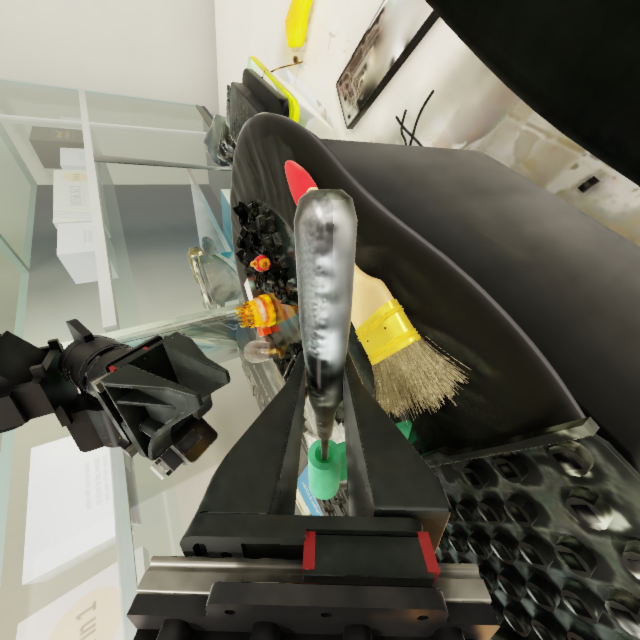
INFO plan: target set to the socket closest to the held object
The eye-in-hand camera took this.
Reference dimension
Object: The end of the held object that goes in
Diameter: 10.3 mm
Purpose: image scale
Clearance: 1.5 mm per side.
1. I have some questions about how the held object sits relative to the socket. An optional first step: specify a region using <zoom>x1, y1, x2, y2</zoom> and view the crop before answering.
<zoom>290, 400, 390, 500</zoom>
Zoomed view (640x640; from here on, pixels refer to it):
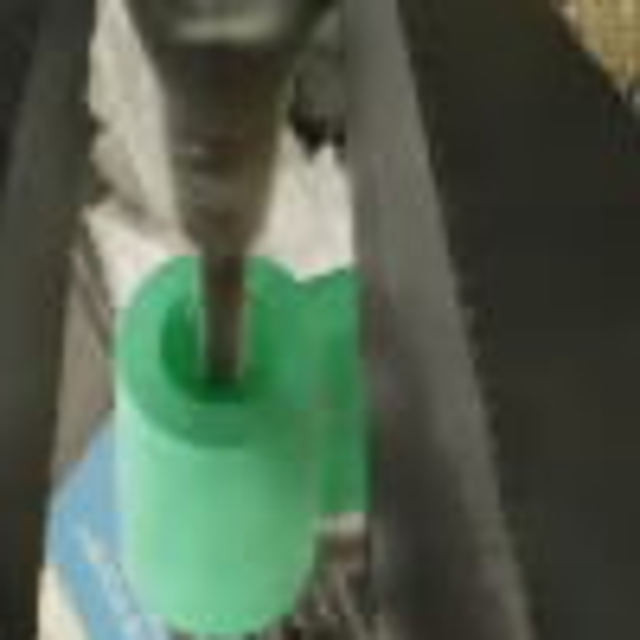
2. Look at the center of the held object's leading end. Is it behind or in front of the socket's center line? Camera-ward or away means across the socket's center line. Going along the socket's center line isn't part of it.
in front
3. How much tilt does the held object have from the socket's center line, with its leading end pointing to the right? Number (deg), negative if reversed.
1
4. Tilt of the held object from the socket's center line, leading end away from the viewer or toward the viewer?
toward
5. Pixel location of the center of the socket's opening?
(221, 342)
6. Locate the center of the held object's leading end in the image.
(221, 368)
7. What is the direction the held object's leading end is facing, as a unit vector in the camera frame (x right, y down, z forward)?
[0.01, 0.89, 0.46]
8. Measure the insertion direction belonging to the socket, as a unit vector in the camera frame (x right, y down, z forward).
[0.00, 0.87, 0.50]
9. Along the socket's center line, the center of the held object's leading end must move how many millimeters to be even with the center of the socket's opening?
2.9 mm
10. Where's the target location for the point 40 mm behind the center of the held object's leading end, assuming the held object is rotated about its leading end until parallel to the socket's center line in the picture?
(227, 98)
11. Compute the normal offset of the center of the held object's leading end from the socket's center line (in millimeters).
4.5 mm
